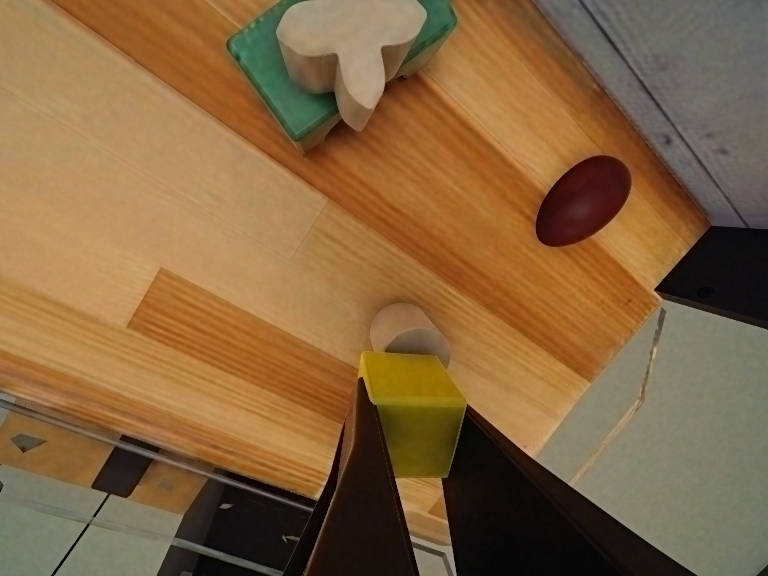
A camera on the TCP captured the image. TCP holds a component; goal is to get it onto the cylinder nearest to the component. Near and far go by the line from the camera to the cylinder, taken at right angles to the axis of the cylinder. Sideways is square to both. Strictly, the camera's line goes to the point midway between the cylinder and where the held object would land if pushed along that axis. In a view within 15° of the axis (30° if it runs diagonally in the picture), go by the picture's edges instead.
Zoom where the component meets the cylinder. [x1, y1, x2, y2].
[320, 260, 500, 440]
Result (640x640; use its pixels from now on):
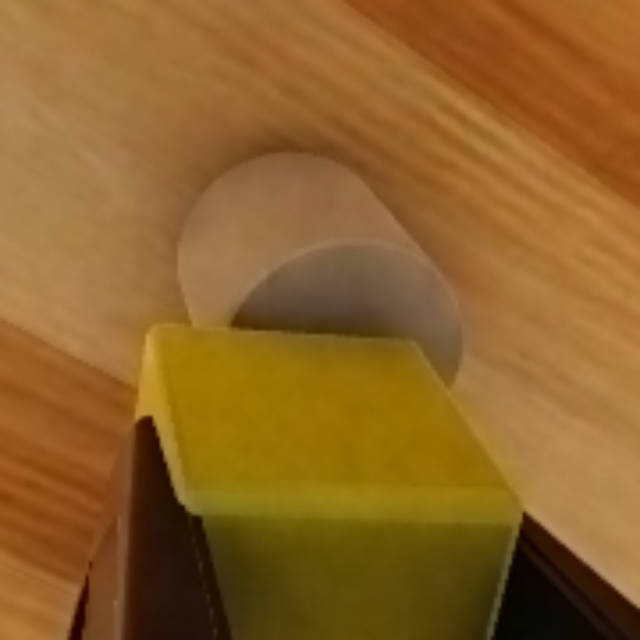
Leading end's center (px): [262, 449]
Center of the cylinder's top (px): [343, 360]
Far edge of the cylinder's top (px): [386, 461]
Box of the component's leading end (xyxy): [111, 317, 415, 568]
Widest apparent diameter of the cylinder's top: 264 px
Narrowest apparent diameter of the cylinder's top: 224 px
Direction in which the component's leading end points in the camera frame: [-0.16, -0.26, 0.95]
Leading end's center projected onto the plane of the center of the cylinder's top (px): [258, 437]
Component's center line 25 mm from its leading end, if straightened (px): [323, 618]
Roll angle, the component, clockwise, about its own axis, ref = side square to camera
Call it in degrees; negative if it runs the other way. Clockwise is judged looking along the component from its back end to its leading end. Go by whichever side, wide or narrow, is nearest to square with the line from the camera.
26
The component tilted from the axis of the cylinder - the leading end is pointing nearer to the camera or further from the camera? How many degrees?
Further, 1 deg
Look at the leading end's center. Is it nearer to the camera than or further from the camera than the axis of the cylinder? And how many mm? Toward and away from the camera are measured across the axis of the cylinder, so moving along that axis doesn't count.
Further, 4.3 mm
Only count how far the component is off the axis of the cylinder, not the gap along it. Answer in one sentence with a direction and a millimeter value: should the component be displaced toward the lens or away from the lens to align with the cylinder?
It should be displaced 4.3 mm toward the lens.
